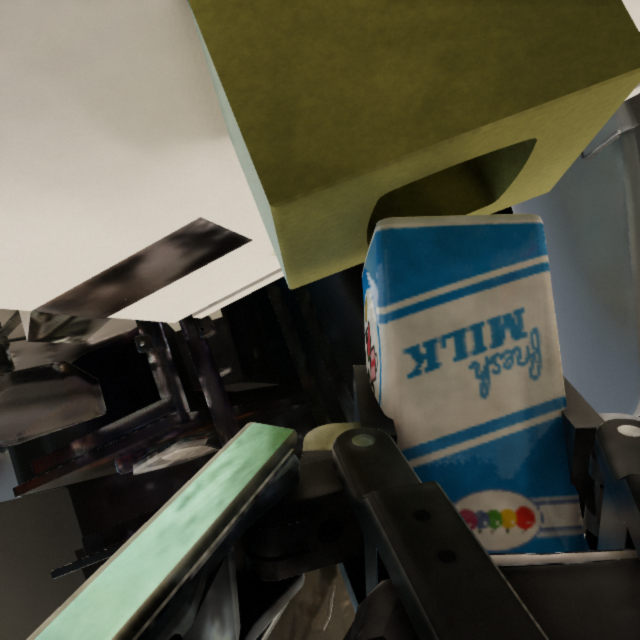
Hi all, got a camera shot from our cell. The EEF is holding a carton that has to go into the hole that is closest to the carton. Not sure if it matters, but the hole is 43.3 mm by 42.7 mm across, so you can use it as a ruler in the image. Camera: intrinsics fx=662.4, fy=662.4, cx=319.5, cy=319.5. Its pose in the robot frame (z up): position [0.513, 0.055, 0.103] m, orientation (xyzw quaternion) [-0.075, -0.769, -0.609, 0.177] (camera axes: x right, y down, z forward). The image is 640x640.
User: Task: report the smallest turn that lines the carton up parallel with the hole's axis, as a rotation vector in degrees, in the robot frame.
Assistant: [0, -19, 0]
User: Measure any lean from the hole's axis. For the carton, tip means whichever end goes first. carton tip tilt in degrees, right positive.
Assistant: 17
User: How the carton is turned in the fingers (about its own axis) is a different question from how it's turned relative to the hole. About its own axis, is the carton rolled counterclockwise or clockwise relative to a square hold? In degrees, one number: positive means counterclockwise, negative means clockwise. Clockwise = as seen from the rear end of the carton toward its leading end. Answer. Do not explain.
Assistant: -2
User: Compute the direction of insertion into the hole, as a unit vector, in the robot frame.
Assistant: [0.00, 0.00, -1.00]
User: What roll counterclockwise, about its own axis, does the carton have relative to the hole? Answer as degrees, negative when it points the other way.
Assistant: -2
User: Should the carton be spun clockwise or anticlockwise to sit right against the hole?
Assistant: anticlockwise
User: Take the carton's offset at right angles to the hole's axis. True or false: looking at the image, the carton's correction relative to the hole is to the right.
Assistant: True
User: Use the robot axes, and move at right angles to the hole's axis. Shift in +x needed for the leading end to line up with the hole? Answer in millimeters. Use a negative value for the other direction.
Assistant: -4.8
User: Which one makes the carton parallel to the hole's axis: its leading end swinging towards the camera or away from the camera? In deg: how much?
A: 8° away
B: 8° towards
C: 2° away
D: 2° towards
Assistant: B
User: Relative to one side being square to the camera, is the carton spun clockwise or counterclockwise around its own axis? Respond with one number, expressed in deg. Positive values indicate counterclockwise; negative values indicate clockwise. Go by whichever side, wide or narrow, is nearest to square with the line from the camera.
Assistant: -13
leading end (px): (442, 243)
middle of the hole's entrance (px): (444, 199)
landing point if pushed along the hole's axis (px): (426, 207)
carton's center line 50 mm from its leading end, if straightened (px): (526, 429)
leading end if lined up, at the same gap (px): (461, 235)
